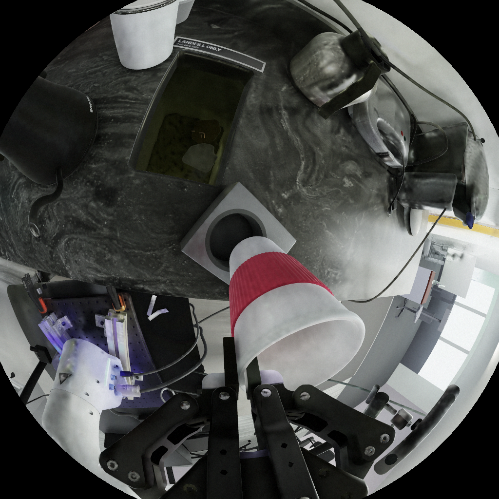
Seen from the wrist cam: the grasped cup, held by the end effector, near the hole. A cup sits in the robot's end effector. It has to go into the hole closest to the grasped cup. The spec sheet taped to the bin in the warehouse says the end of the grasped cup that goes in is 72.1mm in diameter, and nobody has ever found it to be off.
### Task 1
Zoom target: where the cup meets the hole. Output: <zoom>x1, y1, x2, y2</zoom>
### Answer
<zoom>160, 160, 440, 440</zoom>
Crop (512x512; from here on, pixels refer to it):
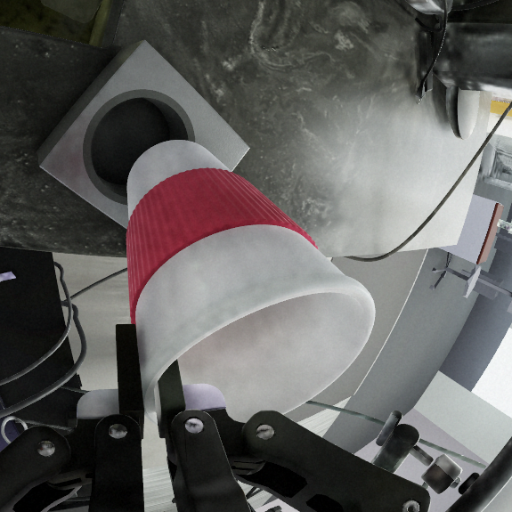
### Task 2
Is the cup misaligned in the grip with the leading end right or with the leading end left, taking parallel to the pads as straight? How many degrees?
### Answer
4 deg left
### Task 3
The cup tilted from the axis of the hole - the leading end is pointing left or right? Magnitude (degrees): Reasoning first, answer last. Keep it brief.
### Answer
Leading end at (174,184)
50 mm back along its center line: (192,220)
If it were straight, that would be at (208,207)
The difference has a component of 15.1 px left
At about 1.53 px/mm, that's 15.1 / 1.53 = 9.9 mm
Its tail end leans asin(9.9 / 50) = 11° that way, so its leading end points right
=> 11 deg right
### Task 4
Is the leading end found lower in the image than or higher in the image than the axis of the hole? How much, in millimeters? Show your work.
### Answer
Leading end at (174,184), hole at (142,149)
Gap along the axis ≈ 11.3 mm
Pushed straight in, it lands at (168,180)
Its miss has a component of 33.7 px down in the image
Scale that way ≈ 1.34 px/mm
Offset = 33.7 / 1.34 = 25.1 mm
=> 25.1 mm lower
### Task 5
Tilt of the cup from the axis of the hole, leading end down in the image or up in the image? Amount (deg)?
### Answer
8 deg up
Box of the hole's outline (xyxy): [91, 97, 188, 198]
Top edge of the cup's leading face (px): (176,139)
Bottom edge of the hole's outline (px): (142,198)
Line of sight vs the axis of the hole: 21 deg
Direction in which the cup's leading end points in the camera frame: [-0.18, -0.37, 0.91]
